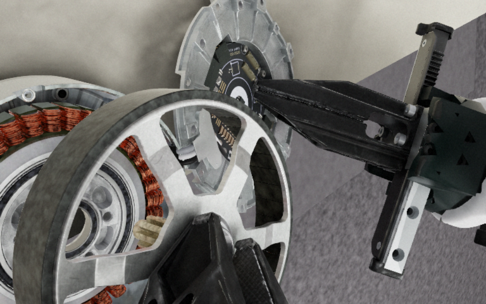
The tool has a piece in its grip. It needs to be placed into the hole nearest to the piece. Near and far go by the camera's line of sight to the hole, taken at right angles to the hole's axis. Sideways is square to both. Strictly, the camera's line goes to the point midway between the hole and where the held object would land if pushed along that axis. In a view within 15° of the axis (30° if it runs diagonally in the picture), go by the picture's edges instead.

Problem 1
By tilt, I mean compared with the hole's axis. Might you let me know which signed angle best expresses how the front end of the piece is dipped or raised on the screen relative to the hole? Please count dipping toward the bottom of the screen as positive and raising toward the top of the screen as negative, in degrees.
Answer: +7°

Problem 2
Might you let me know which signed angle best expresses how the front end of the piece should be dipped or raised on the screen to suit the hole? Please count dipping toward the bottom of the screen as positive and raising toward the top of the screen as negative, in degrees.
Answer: -7°

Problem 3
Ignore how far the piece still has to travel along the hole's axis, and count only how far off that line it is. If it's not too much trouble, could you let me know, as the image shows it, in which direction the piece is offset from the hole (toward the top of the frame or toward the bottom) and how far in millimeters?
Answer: Toward the top of the frame, 12.5 mm

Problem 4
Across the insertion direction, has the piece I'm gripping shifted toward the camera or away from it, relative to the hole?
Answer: It has shifted away from the camera.

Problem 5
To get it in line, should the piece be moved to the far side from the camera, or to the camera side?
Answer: To the camera side, 5.8 mm.

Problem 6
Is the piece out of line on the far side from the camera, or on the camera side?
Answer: On the far side from the camera, 5.8 mm.
